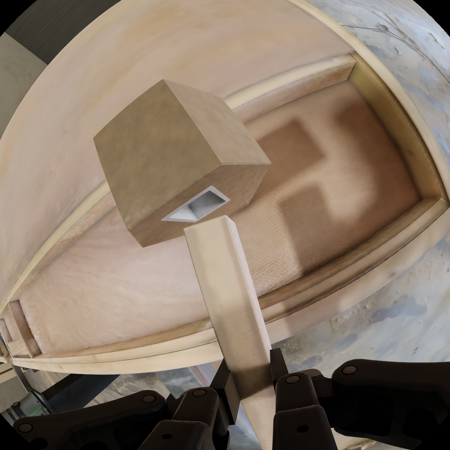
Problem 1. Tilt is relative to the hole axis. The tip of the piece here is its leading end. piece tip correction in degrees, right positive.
-14
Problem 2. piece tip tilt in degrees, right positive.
14
